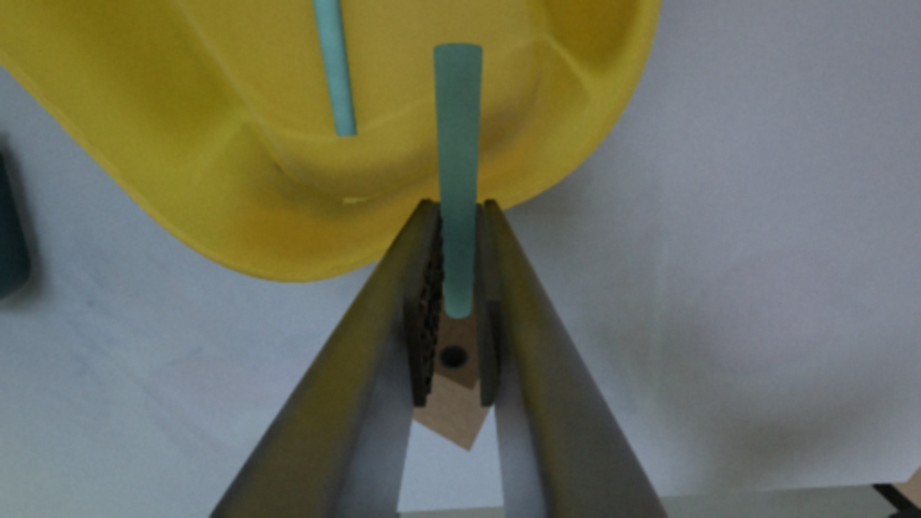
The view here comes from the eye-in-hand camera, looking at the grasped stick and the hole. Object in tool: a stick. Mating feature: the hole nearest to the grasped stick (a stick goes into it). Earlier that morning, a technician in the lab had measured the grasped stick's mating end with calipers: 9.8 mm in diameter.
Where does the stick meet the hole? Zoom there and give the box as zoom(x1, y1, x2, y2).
zoom(360, 150, 600, 390)
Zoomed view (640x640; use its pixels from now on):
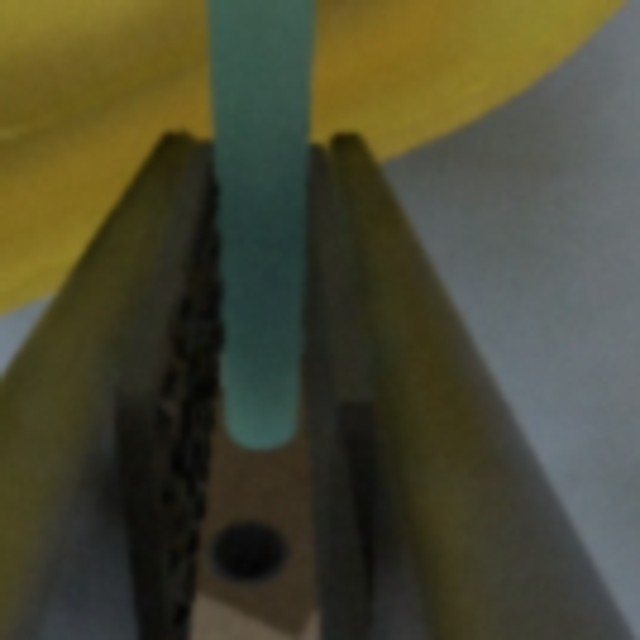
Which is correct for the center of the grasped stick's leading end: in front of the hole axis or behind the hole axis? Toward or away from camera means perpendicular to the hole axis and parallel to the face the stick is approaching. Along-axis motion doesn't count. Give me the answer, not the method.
in front
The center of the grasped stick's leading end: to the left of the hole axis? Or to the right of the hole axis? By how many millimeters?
right, 1.7 mm
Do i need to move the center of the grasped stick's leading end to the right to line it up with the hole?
no
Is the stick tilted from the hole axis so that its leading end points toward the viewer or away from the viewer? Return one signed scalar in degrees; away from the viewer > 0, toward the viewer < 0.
2
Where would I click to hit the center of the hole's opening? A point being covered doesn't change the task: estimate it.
[248, 551]
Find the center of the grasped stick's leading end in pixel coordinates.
[261, 427]
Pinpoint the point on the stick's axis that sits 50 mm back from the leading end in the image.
[261, 22]
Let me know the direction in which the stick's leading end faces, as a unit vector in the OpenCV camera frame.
[0.00, 0.87, 0.49]
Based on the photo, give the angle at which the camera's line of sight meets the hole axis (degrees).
44°
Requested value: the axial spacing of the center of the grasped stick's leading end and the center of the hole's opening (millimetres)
31.6 mm
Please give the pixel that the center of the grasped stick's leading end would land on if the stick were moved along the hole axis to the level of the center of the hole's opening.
[259, 598]
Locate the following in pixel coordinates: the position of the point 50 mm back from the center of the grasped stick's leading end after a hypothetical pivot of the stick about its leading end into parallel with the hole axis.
[267, 19]
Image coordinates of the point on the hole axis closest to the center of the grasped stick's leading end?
[249, 386]
